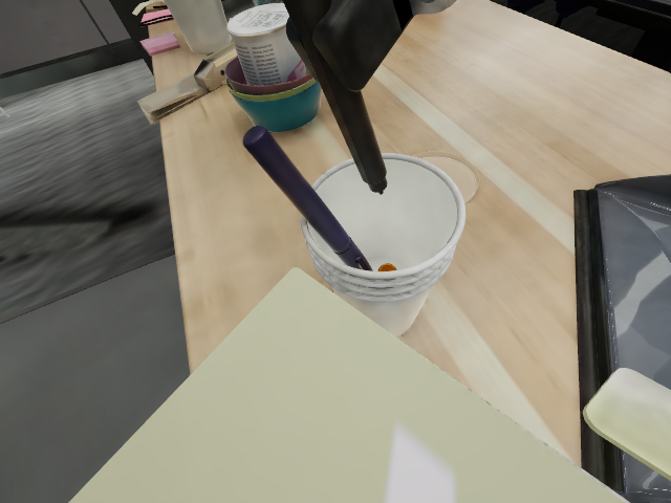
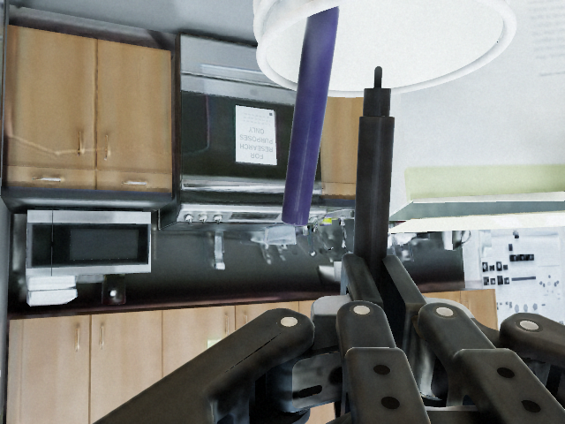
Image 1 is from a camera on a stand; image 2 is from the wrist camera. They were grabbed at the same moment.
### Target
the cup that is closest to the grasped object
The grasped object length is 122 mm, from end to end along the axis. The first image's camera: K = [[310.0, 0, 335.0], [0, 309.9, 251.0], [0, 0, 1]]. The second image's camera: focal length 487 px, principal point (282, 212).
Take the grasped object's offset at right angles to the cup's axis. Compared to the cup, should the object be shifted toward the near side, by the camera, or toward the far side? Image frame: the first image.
Toward the near side, 4 mm.
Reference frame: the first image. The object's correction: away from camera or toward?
Toward the camera.
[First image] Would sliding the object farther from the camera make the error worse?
Yes
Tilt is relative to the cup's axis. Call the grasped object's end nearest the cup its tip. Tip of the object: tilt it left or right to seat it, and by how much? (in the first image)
Left by 12.3°
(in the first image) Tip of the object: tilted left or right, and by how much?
Right by 12.3°
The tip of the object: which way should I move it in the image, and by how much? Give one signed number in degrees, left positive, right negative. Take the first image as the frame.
12.3°
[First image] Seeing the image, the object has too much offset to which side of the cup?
The right
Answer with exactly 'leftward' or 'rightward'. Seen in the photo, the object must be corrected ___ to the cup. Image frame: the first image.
leftward
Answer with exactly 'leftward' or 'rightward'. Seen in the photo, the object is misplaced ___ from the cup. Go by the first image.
rightward
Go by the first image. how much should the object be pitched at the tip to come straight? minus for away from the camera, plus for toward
+10.2°
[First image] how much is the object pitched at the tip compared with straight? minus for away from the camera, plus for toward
-10.2°
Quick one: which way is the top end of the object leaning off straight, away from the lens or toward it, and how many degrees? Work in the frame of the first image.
Toward the lens, 10.2°
